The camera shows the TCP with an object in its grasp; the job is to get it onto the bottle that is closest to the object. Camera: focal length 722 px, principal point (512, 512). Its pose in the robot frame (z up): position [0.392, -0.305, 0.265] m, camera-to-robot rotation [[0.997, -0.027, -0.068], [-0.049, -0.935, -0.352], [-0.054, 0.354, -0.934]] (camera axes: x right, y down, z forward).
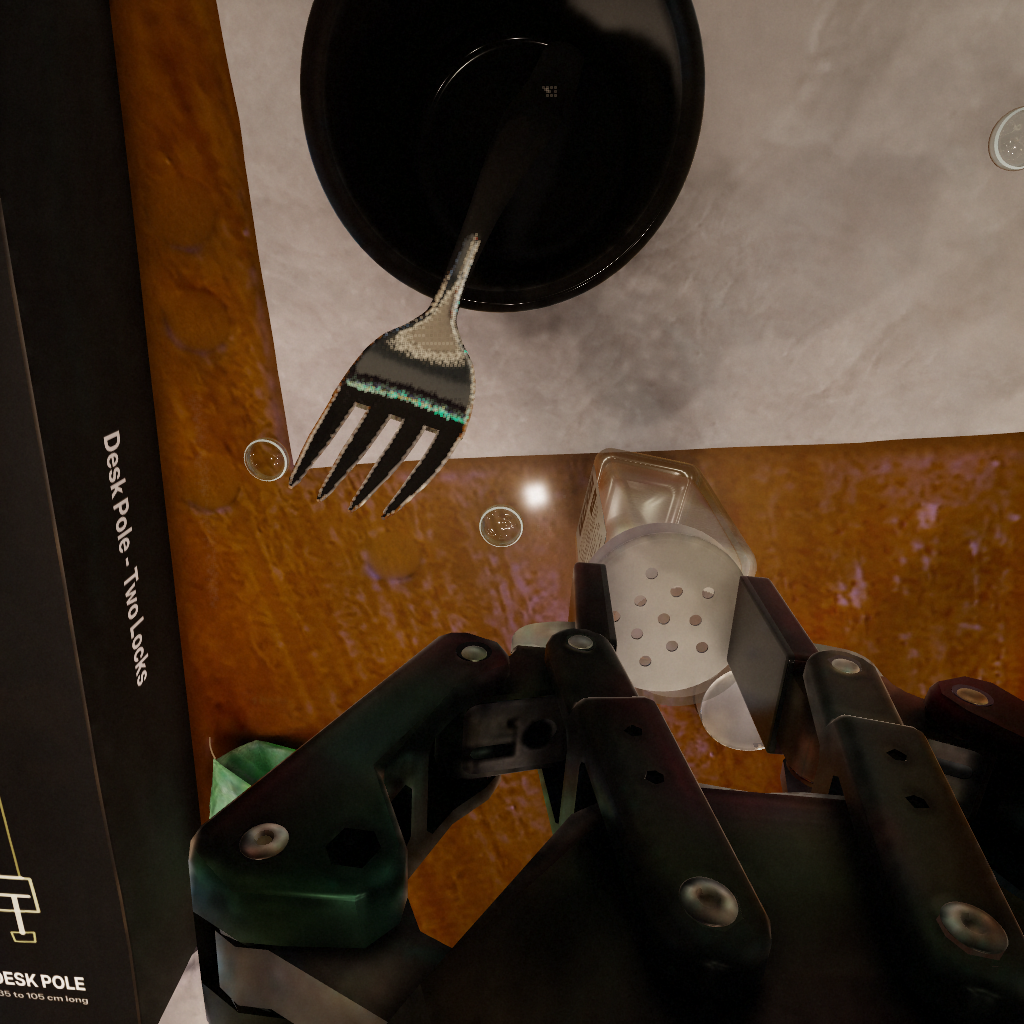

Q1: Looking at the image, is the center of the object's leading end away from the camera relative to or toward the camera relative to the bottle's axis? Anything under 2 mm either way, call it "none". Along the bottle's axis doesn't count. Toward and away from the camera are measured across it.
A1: toward
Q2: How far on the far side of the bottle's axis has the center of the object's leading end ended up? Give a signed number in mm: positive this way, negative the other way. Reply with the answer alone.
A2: -15.1
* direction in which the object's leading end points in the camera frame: [0.05, -0.27, 0.96]
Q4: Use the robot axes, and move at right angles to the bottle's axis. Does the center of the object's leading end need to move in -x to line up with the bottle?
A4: no
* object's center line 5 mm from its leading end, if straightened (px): (662, 611)
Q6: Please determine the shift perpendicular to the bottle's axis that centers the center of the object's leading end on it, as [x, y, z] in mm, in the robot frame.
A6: [5.7, -14.1, 0.0]
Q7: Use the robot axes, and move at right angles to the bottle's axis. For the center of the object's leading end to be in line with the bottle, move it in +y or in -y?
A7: -y
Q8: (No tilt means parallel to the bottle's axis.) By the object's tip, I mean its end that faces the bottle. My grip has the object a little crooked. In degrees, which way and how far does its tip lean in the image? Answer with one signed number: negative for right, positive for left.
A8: 2°
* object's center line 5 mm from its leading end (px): (662, 609)
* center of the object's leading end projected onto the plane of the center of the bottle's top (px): (657, 595)
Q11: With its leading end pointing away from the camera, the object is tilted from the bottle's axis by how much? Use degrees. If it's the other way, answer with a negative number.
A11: 5
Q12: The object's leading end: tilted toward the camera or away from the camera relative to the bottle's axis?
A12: away
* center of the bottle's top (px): (679, 644)
